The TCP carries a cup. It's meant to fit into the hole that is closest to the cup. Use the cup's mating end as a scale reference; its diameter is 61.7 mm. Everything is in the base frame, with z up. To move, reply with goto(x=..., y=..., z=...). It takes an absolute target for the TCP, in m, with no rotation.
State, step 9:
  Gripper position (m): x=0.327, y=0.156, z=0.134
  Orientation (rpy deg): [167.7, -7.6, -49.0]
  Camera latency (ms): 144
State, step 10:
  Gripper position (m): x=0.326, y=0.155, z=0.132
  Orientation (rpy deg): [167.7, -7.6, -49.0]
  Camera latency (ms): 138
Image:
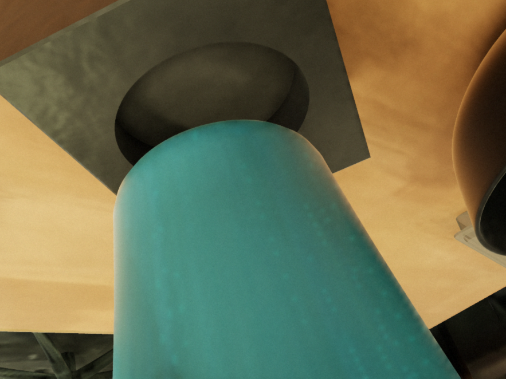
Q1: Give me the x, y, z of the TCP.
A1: x=0.326, y=0.155, z=0.132
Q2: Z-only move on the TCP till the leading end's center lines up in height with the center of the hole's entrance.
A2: goto(x=0.326, y=0.155, z=0.106)
